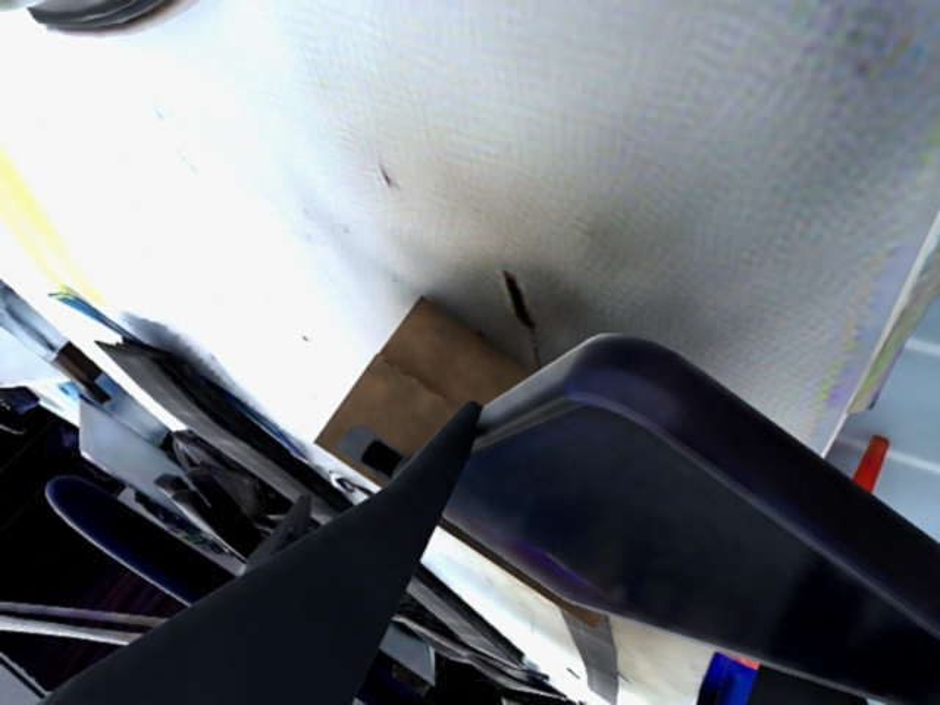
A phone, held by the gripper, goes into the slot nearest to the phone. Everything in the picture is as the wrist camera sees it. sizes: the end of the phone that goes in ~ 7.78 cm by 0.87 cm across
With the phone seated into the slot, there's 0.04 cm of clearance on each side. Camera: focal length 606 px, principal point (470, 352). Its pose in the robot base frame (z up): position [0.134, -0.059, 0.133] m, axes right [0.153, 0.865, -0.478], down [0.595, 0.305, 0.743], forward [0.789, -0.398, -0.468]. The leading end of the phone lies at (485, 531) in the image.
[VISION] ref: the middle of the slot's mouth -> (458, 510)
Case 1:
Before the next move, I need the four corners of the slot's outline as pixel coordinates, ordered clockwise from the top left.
(374, 437), (554, 559), (540, 582), (358, 460)
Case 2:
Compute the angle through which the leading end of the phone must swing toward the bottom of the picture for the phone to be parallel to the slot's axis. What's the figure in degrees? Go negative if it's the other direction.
-11
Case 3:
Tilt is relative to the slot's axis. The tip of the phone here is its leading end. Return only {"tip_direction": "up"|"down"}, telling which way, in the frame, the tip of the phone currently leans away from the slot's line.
{"tip_direction": "down"}
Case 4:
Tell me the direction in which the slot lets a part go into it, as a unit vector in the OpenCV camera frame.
[-0.16, 0.06, 0.99]
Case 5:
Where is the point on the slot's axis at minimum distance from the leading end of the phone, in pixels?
(459, 512)
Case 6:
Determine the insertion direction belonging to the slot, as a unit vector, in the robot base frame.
[0.79, -0.51, -0.34]
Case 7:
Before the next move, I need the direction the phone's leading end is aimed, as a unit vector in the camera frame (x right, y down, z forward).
[-0.25, 0.26, 0.93]
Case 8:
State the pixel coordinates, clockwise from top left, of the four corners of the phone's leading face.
(410, 464), (570, 575), (559, 597), (396, 484)
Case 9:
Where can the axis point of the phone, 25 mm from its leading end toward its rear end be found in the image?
(507, 532)
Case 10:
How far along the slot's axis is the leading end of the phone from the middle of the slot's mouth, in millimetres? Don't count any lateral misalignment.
Can't tell exactly when looking along the axis: roughly 0 to 17 mm. A look from the side would help.
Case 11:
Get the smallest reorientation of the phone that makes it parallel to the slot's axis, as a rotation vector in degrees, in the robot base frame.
[6, 11, -2]
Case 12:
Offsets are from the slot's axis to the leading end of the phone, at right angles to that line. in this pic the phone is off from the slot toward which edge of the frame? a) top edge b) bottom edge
b
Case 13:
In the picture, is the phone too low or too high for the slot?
It's too low in the picture.
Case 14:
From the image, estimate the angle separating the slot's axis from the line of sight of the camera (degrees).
14
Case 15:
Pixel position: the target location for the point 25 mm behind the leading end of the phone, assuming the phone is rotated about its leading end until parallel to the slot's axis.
(500, 549)
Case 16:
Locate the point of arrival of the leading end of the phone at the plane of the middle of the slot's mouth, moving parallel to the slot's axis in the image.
(483, 529)
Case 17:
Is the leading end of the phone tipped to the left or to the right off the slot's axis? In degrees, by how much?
6° left
